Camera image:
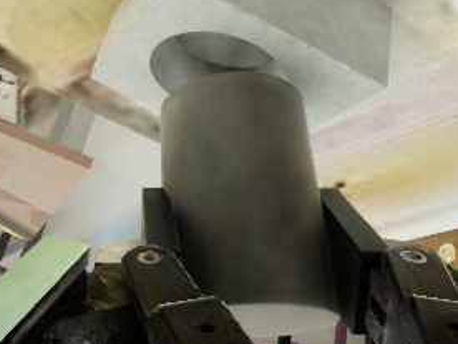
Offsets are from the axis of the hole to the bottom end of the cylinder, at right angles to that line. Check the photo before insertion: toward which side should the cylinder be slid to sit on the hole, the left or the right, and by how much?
The left, 6.7 mm
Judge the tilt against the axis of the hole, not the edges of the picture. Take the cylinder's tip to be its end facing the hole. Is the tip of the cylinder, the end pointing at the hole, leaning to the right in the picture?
No
